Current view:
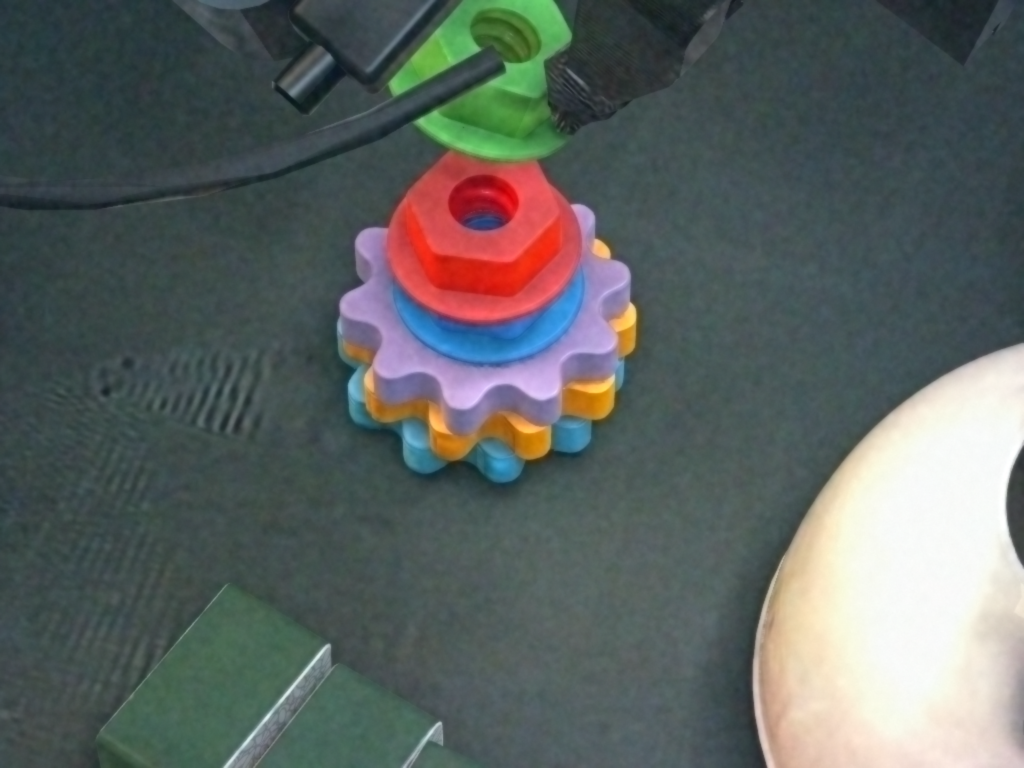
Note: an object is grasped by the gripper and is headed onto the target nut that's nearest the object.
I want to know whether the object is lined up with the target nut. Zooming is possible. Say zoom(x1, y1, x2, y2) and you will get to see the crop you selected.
zoom(300, 0, 670, 370)
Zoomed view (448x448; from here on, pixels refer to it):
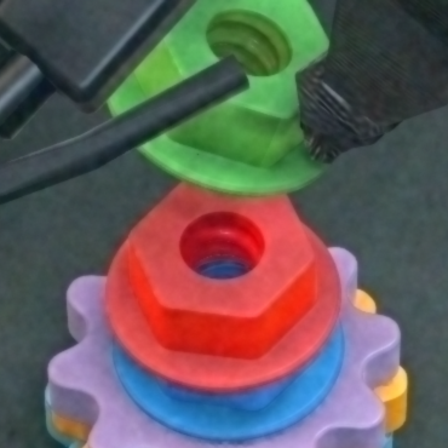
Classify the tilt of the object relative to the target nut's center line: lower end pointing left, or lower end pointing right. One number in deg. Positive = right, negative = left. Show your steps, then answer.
Lower end at (221, 105)
10 mm back along its center line: (242, 57)
If it were straight, that would be at (221, 58)
The difference has a component of 21.6 px right
At about 7.36 px/mm, that's 21.6 / 7.36 = 2.9 mm
Its rear end leans asin(2.9 / 10) = 17° that way, so its lower end points left
Answer: -17
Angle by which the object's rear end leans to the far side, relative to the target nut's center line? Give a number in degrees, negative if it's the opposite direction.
4
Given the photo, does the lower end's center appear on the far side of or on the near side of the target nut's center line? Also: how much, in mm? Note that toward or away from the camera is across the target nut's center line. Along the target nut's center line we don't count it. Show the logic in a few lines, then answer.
Lower end at (221, 105), target nut at (222, 244)
Gap along the axis ≈ 30.4 mm
Pushed straight on, it lands at (221, 241)
Its miss has a component of 2.2 px to the far side
Scale that way ≈ 5.49 px/mm
Offset = 2.2 / 5.49 = 0.4 mm
Answer: Far side, 0.4 mm
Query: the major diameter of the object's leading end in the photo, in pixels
251 px
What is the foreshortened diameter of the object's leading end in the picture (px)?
174 px
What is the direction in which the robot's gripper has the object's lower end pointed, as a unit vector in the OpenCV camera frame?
[-0.30, 0.60, 0.74]
